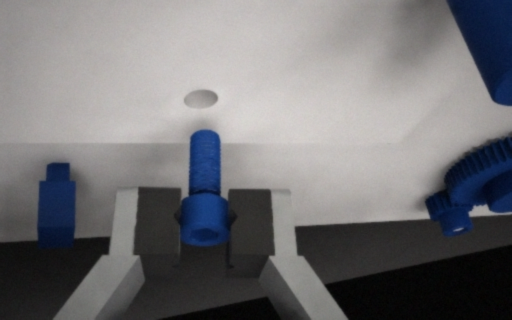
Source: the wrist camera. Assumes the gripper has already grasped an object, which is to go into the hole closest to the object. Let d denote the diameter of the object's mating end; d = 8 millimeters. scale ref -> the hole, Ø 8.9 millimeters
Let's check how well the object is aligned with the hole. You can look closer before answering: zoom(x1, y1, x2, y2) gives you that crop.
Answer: zoom(70, 40, 310, 280)
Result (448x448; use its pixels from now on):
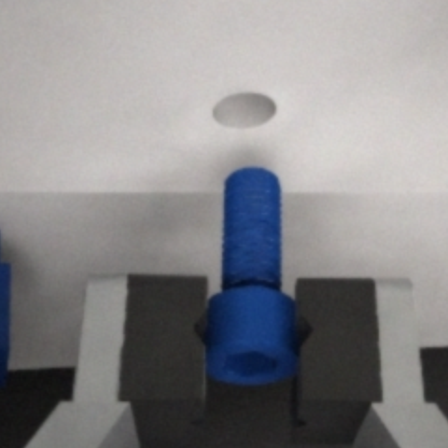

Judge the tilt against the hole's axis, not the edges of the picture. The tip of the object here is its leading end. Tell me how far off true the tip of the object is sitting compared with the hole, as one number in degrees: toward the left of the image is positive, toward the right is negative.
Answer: -7°

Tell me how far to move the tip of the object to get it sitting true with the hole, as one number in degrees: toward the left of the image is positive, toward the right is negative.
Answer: 7°
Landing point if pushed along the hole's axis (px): (245, 124)
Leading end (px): (252, 184)
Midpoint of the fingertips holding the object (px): (251, 285)
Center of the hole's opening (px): (244, 112)
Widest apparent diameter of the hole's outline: 62 px
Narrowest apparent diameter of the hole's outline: 36 px

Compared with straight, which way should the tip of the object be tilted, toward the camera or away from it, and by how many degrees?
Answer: Toward the camera, 6°

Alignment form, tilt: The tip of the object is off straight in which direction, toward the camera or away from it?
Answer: The tip is off straight by 6° away from the camera.
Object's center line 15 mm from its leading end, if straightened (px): (265, 278)

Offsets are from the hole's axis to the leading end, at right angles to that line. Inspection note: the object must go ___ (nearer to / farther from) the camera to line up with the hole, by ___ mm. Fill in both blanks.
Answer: Nearer to, 3 mm

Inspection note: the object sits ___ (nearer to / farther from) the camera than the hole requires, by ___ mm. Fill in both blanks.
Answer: Farther from, 3 mm
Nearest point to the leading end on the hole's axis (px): (252, 173)
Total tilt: 9°
